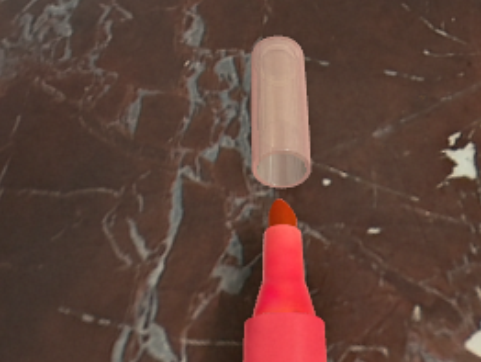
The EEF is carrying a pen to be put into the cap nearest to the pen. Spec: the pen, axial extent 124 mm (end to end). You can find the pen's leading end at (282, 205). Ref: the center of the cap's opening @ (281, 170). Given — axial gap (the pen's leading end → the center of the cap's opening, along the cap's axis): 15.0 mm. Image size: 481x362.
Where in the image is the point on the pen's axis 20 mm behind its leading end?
(283, 293)

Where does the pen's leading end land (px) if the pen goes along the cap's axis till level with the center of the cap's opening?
(279, 146)

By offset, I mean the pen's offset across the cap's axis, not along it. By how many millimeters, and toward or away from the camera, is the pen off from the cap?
8.1 mm toward the camera.

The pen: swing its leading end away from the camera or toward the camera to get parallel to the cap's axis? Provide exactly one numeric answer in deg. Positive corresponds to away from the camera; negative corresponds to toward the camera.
-3

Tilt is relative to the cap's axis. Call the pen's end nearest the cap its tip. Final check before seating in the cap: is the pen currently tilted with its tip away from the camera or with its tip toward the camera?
It is tilted with its tip 3° away from the camera.
